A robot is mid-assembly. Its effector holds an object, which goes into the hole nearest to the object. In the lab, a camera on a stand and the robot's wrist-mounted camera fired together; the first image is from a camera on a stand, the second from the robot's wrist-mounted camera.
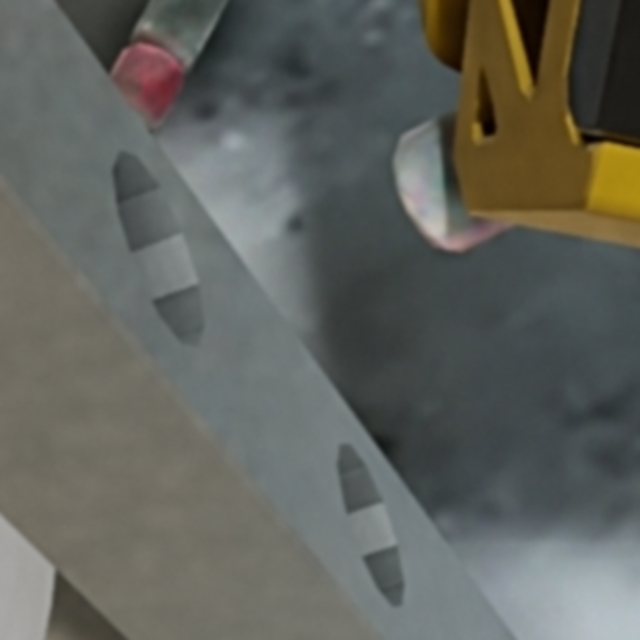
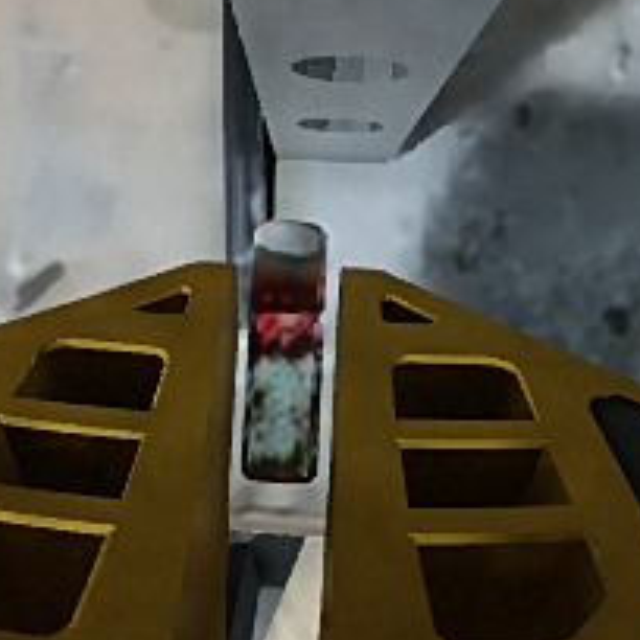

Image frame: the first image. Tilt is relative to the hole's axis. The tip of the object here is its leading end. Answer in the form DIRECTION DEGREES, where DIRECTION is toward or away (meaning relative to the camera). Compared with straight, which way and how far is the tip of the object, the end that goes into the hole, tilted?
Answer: away 8
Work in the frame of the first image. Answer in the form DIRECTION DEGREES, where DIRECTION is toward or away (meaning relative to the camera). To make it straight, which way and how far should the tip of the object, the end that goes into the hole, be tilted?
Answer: toward 8
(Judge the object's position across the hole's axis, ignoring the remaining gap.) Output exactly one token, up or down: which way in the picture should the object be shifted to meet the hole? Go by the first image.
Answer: up
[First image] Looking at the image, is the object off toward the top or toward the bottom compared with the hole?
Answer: It's off toward the bottom of the image.
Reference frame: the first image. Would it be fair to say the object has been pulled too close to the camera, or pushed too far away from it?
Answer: pulled
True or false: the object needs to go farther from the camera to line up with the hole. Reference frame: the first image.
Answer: True
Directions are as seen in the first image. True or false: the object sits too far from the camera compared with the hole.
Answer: False
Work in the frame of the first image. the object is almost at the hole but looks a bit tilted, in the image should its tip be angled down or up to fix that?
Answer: its tip should be angled up.
